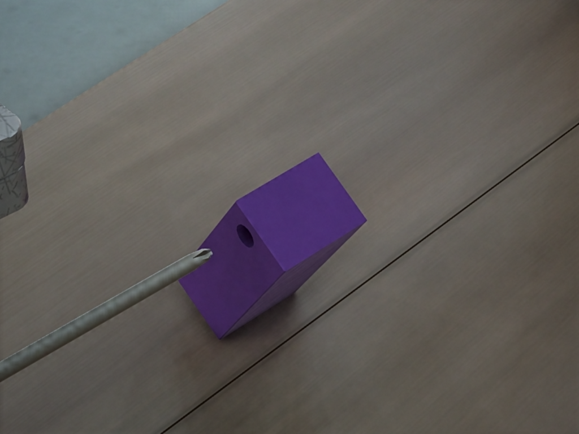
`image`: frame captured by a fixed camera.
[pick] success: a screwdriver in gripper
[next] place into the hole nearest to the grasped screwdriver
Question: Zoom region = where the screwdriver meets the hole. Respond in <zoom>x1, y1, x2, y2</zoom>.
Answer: <zoom>120, 160, 300, 340</zoom>
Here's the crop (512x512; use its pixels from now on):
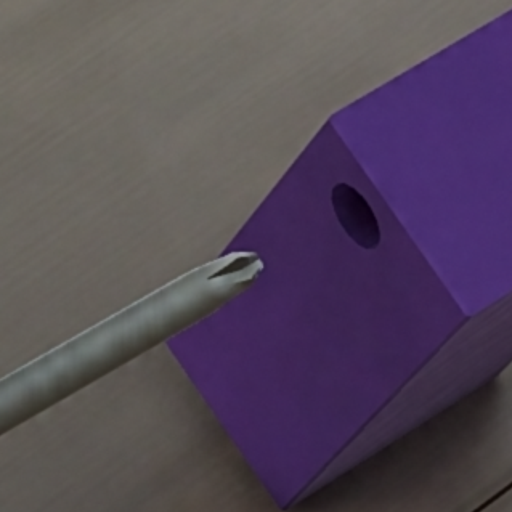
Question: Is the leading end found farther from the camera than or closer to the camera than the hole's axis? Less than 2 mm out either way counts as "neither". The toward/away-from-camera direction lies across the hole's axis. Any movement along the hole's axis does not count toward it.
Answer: neither
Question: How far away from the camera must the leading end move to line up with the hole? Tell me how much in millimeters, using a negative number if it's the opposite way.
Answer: 0.9
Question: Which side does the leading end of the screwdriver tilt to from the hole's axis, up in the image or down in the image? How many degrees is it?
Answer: Down, 1°
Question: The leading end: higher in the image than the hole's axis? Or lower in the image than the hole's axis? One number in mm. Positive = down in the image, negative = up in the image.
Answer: -1.4
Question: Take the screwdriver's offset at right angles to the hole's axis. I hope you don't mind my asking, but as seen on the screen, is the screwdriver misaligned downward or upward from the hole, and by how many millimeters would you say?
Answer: Upward, 1.4 mm
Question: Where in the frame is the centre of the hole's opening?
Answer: x=355, y=216
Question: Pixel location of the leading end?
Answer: x=258, y=259
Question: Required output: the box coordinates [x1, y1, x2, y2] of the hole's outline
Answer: [331, 183, 380, 249]
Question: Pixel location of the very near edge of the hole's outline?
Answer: x=370, y=207
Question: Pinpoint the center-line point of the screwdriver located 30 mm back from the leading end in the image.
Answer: x=36, y=386
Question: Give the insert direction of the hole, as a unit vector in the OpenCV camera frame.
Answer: [0.75, -0.45, 0.48]
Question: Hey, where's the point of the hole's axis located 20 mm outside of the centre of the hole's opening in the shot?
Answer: x=214, y=301
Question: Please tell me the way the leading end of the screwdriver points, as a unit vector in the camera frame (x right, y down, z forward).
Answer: [0.76, -0.44, 0.48]
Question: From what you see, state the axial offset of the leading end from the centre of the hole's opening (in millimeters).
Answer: 13.2 mm
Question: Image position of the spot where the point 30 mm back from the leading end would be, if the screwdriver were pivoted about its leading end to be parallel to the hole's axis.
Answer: x=38, y=391
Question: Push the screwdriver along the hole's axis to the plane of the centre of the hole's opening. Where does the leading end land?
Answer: x=352, y=203
